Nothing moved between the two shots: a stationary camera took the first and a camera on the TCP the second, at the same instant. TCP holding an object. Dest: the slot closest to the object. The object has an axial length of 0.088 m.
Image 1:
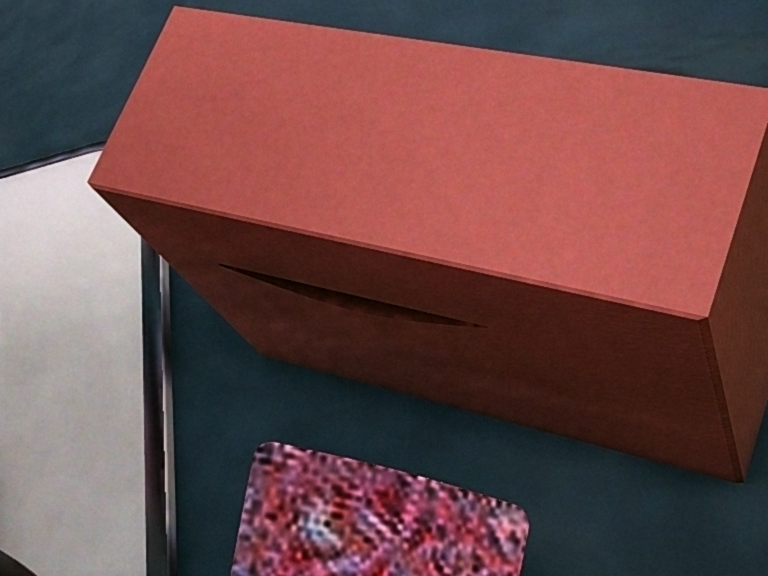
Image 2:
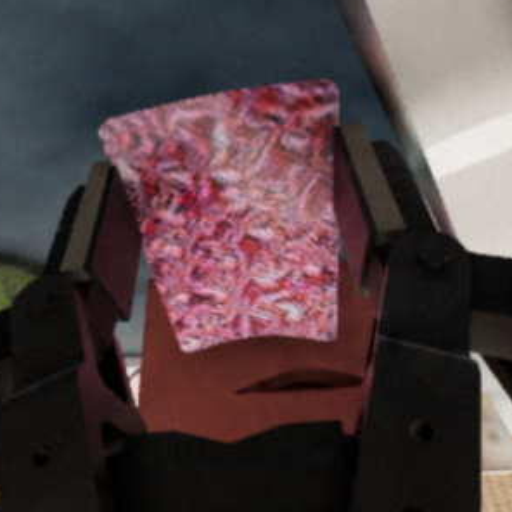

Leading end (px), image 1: (394, 471)
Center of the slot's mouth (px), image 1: (352, 302)
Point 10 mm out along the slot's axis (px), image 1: (333, 349)
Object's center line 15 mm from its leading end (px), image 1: (378, 551)
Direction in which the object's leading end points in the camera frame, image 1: [0.19, -0.98, 0.01]
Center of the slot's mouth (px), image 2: (304, 378)
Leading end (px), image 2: (258, 341)
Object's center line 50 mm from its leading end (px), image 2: (237, 230)
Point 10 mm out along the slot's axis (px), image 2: (305, 372)
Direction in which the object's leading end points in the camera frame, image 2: [0.17, 0.77, 0.61]
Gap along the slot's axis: 27 mm
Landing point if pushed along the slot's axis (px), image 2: (262, 362)
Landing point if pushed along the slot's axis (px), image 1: (444, 338)
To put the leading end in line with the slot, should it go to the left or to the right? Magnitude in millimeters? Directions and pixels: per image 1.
Left, 19 mm
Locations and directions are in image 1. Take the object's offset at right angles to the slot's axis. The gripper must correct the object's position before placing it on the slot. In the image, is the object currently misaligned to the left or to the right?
To the right
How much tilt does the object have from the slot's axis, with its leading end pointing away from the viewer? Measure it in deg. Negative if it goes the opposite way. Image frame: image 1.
-18
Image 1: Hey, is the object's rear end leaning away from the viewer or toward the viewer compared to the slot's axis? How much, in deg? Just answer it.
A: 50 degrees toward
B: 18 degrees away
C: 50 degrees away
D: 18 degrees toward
B
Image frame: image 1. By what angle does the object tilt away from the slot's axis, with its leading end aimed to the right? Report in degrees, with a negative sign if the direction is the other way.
-10
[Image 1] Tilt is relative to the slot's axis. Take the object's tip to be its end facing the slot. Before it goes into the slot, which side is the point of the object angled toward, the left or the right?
It's angled toward the left.
